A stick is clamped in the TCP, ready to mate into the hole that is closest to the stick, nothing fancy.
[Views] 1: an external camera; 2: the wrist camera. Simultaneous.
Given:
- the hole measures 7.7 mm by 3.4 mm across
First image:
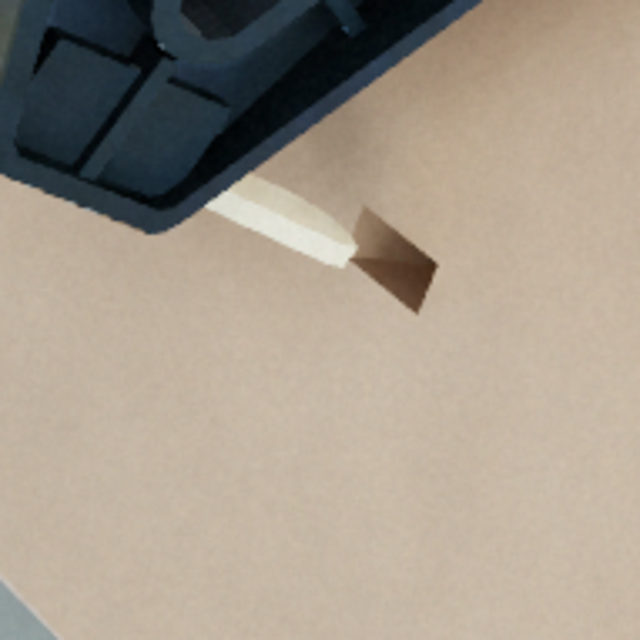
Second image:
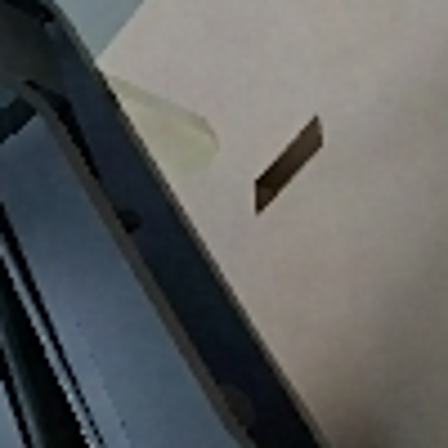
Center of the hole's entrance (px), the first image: [390, 259]
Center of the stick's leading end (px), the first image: [344, 244]
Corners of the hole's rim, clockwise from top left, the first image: [364, 204], [439, 264], [417, 315], [343, 254]
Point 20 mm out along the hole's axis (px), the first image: [127, 228]
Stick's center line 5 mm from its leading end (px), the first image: [281, 214]
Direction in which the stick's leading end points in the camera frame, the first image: [0.70, 0.38, 0.60]
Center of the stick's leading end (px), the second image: [204, 160]
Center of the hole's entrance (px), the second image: [287, 164]
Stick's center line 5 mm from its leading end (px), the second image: [147, 136]
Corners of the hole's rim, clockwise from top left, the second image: [319, 110], [322, 146], [256, 218], [254, 182]
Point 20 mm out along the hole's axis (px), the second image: [25, 43]
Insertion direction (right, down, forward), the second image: [0.85, 0.39, 0.35]
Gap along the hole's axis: 5.6 mm
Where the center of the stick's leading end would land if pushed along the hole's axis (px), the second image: [275, 192]
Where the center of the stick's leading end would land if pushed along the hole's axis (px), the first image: [414, 253]
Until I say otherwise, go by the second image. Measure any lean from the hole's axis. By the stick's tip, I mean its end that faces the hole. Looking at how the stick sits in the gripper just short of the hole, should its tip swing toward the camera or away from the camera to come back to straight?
Its tip should swing 15° toward the camera.
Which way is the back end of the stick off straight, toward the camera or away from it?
Toward the camera, by 15°.
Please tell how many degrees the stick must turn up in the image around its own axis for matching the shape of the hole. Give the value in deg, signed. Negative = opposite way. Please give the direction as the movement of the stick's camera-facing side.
+4
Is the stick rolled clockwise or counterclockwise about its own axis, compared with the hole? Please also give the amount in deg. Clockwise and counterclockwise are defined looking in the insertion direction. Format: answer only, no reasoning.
Clockwise, 4°
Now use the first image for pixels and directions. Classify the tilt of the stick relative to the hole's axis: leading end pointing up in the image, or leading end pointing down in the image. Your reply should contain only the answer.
Down
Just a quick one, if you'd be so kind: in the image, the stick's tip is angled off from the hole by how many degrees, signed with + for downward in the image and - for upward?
+14°
